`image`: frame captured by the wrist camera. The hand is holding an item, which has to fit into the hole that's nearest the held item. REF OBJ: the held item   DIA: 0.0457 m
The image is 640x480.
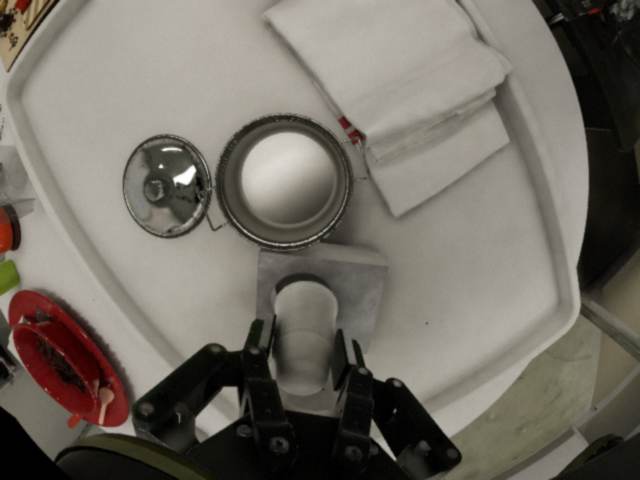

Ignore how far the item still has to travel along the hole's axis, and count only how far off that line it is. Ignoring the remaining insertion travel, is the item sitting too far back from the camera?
No.
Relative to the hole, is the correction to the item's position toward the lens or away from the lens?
Away from the lens
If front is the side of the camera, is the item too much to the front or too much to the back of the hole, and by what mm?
Too much to the front, 4.6 mm.
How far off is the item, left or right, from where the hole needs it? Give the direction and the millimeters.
3.1 mm right
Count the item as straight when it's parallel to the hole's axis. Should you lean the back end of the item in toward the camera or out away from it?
toward
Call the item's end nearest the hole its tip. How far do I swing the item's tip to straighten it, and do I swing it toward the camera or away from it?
5°, away from the camera
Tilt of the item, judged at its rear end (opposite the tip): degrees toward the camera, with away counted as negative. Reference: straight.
-5°
